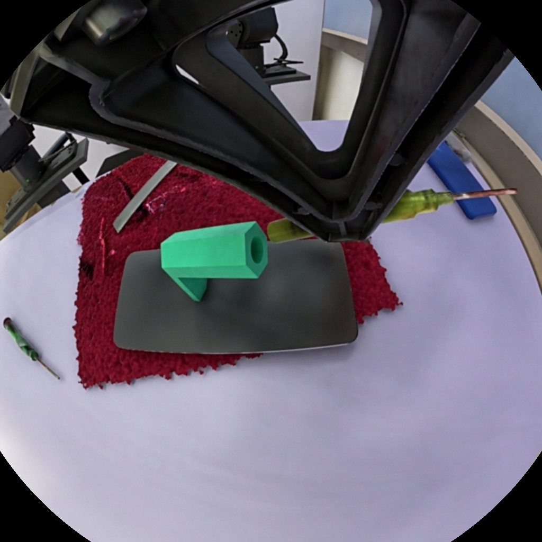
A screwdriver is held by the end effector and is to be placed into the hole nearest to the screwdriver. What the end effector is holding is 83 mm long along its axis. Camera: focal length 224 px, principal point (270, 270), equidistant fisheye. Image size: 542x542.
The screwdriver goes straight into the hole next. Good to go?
No. Tilt the screwdriver's rear end 7° down in the image and 12° farther from the camera, pivoting on its leading end. Move the screwdriver 5.6 mm down in the image and 1.3 mm closer to the camera. Then push it straight in.
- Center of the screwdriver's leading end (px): (273, 232)
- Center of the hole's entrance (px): (257, 249)
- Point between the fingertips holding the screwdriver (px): (343, 216)
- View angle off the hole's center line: 63°
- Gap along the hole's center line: 6.2 mm
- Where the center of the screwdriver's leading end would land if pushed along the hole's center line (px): (257, 234)
